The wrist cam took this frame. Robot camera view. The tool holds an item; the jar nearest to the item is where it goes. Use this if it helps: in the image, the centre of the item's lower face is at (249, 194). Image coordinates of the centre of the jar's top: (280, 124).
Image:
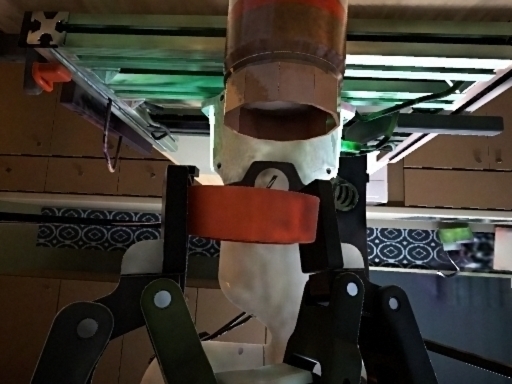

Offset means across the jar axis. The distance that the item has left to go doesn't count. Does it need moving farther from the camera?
Yes.
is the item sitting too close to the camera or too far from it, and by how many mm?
too close to the camera, 2.5 mm
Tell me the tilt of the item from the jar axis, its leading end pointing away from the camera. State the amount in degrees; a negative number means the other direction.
-2
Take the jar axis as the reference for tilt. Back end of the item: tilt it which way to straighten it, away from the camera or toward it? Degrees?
Toward the camera, 2°
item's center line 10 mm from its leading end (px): (247, 219)
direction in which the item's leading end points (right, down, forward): [0.07, -0.99, 0.10]
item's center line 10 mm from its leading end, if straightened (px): (248, 219)
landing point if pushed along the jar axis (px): (253, 121)
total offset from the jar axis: 11.8 mm
